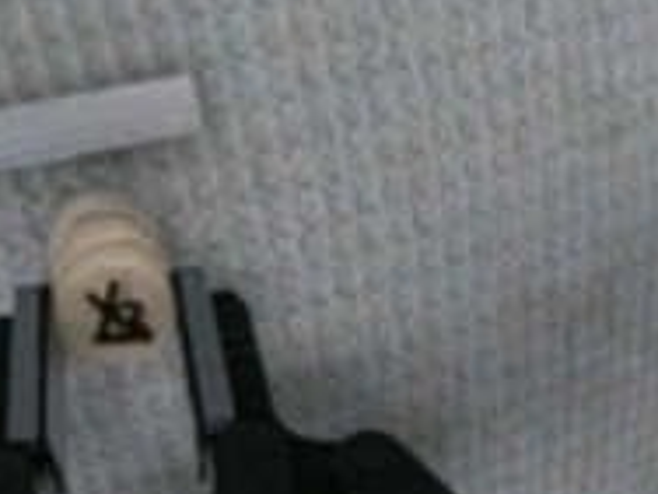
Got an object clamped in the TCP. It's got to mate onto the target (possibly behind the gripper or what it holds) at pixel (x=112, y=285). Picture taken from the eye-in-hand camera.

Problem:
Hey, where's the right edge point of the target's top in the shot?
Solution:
(167, 273)
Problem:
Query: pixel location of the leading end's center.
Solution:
(113, 291)
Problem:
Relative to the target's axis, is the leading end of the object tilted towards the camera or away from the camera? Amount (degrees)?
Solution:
1° away
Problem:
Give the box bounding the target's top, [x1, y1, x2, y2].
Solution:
[57, 234, 168, 332]
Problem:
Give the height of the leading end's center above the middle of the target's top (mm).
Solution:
2
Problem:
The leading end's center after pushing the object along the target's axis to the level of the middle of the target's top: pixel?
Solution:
(112, 286)
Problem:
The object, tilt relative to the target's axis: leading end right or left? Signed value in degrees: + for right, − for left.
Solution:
5
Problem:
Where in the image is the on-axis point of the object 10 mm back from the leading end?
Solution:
(114, 314)
